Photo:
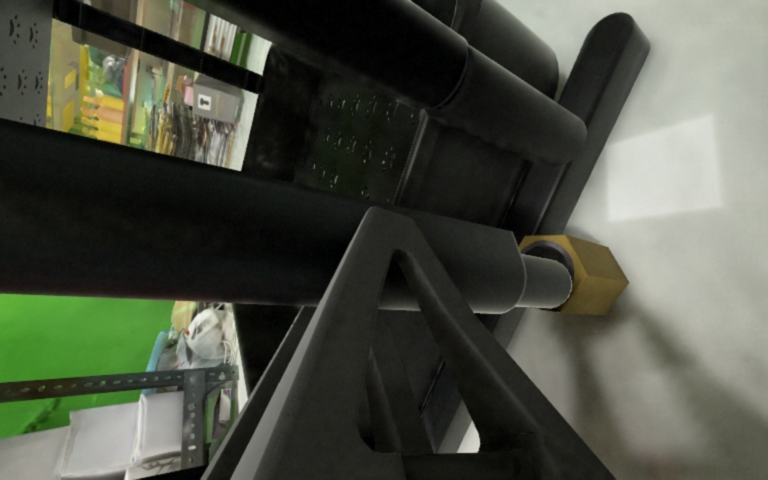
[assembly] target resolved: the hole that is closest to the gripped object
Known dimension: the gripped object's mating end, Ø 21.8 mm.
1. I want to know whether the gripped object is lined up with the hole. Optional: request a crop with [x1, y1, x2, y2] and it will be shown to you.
[450, 150, 670, 370]
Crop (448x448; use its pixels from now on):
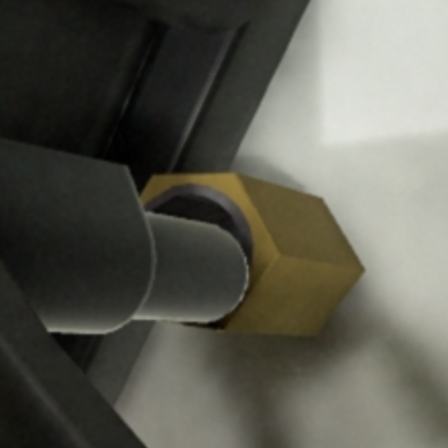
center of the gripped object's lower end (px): (201, 272)
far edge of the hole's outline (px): (137, 241)
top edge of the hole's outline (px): (192, 193)
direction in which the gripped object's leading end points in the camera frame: [0.86, 0.14, 0.48]
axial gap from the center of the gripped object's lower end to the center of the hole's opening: 8.8 mm
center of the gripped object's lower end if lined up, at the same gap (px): (164, 244)
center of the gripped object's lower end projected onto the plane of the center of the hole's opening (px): (222, 275)
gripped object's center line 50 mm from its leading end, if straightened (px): (45, 251)
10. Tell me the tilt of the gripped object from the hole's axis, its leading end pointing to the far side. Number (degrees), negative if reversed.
-4
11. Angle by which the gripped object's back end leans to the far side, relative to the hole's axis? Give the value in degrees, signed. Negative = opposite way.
4
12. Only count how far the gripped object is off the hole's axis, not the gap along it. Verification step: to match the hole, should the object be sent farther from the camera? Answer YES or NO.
YES
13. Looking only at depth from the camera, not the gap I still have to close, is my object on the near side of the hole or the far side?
It's on the near side.
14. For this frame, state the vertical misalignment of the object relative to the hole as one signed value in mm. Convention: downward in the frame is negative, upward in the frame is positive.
-4.9 mm
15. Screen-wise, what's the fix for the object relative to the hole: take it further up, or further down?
Take it further up on the screen.
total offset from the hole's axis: 10.7 mm
